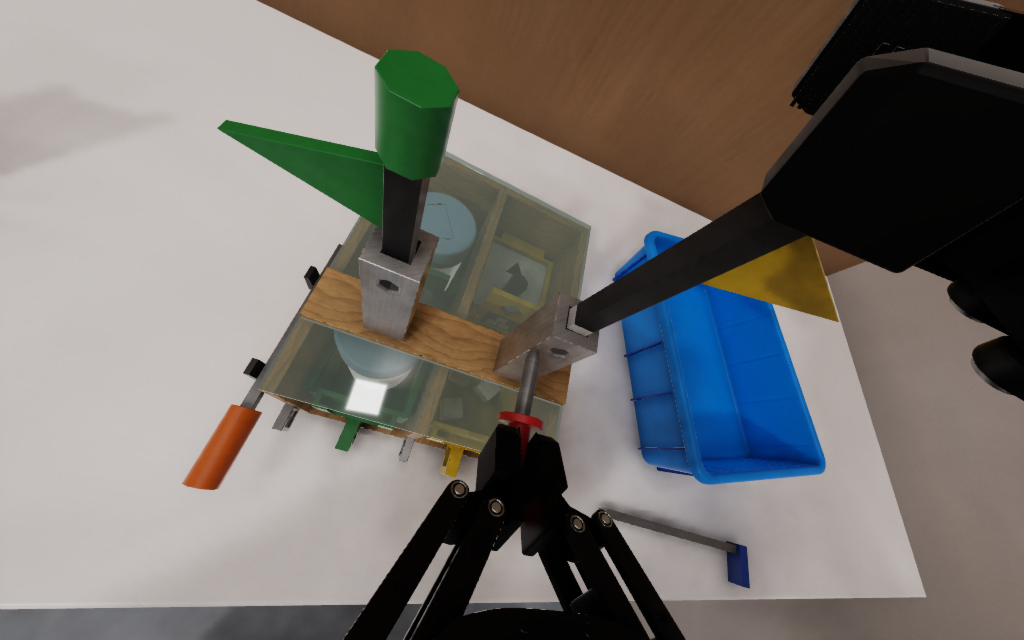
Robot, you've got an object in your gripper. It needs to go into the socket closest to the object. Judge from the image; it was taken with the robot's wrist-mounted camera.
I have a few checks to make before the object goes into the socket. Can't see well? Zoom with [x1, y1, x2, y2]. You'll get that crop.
[480, 300, 590, 410]
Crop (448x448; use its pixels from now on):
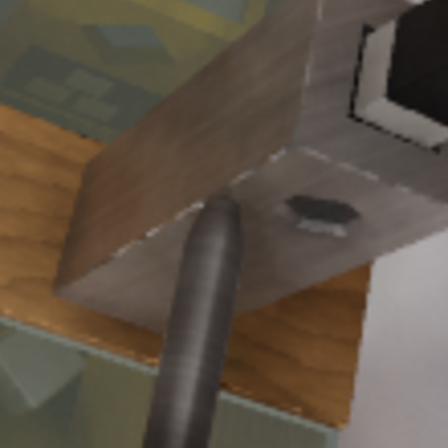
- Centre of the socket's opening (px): (321, 215)
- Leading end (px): (223, 200)
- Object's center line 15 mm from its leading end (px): (194, 347)
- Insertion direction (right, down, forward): [0.22, -0.87, 0.44]
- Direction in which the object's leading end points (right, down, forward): [0.21, -0.89, 0.40]
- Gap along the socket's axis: 1.4 mm
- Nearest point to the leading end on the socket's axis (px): (319, 228)
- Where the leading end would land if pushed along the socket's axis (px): (226, 187)

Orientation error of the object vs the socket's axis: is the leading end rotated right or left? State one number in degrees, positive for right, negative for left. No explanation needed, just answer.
-1

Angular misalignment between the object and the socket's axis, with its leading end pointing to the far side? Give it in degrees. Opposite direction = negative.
-3
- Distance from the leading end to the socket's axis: 10.0 mm
